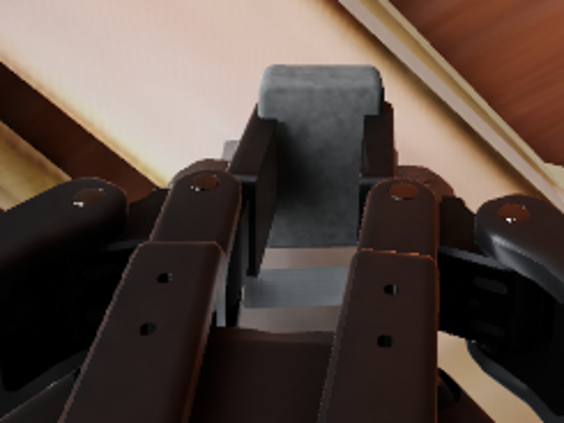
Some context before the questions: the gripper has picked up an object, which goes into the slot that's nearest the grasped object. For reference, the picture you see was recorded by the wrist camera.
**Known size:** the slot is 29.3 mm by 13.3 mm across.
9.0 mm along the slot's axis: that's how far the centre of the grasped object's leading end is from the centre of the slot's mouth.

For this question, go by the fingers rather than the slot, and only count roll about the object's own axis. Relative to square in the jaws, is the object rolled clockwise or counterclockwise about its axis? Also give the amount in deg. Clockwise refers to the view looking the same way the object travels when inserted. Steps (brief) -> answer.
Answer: Across its leading end, its midline runs from (261, 236) to (374, 234)
Square in the fingers, that would run from (262, 232) to (374, 237)
So it's rolled about 6° counterclockwise
Answer: counterclockwise, 6 deg
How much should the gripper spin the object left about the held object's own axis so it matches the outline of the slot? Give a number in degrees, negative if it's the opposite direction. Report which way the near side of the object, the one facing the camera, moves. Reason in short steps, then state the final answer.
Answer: Across its leading end, its midline runs from (261, 236) to (374, 234)
Matched to the slot, that would run from (261, 236) to (374, 233)
So it's rolled about 1° left
Answer: -1
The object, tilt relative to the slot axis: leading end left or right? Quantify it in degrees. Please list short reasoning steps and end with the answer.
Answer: Leading end at (318, 235)
30 mm back along its center line: (321, 120)
If it were straight, that would be at (320, 119)
The difference has a component of 0.5 px right
At about 4.33 px/mm, that's 0.5 / 4.33 = 0.1 mm
Its rear end leans asin(0.1 / 30) = 0° that way
Answer: 0 deg
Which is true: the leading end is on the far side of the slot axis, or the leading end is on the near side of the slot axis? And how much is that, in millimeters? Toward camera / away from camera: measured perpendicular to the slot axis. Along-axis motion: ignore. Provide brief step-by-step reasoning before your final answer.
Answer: Leading end at (318, 235), slot at (307, 286)
Gap along the axis ≈ 9.0 mm
Pushed straight in, it lands at (318, 267)
Its miss has a component of 18.1 px to the far side
Scale that way ≈ 2.76 px/mm
Offset = 18.1 / 2.76 = 6.6 mm
Answer: far side, 6.6 mm
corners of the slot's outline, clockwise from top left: (245, 270), (366, 265), (372, 303), (241, 309)
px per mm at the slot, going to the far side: 2.9
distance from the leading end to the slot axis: 7.0 mm
